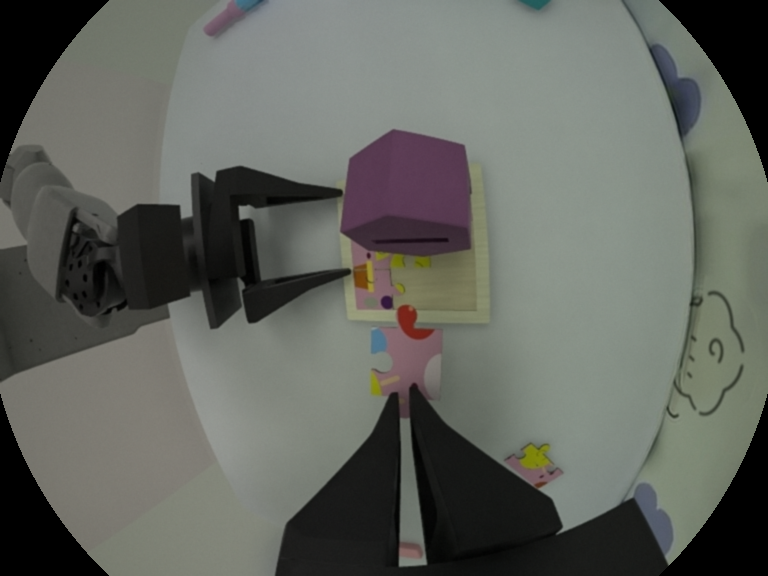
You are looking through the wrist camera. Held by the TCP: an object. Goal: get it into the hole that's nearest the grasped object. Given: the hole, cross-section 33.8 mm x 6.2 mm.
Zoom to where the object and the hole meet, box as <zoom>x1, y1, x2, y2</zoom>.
<zoom>240, 210, 530, 500</zoom>
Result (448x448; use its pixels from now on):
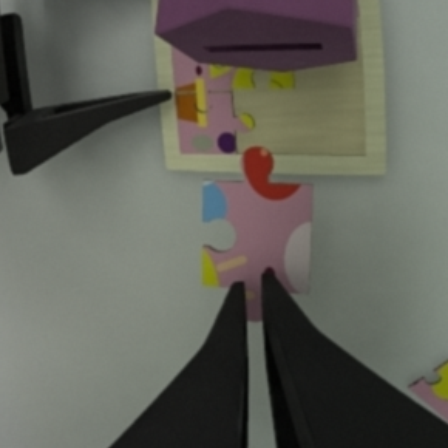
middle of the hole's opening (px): (262, 47)
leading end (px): (256, 146)
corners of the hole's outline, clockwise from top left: (202, 46), (320, 43), (323, 49), (209, 52)
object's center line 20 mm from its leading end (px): (256, 221)
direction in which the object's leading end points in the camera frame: [0.00, -1.00, 0.07]
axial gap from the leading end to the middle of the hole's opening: 27.8 mm
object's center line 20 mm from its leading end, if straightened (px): (251, 221)
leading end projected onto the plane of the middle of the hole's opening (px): (262, 44)

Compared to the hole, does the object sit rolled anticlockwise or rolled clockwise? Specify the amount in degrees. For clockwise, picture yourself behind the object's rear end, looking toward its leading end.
5 degrees clockwise

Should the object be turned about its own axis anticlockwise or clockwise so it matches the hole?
anticlockwise

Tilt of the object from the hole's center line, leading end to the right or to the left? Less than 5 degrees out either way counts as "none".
none

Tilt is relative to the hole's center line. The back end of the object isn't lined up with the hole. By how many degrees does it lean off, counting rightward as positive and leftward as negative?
+4°

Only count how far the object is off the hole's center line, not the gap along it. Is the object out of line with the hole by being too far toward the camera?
Yes

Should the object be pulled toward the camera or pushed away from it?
pushed

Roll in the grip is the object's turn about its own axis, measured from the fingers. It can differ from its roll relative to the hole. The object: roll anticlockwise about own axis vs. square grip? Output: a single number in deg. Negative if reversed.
+14

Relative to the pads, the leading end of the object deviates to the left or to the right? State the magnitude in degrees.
3 degrees right

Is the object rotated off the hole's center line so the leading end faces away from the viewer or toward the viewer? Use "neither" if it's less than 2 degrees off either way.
toward

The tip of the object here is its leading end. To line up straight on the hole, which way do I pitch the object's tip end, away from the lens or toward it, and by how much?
Away from the lens, 3°
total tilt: 5 degrees
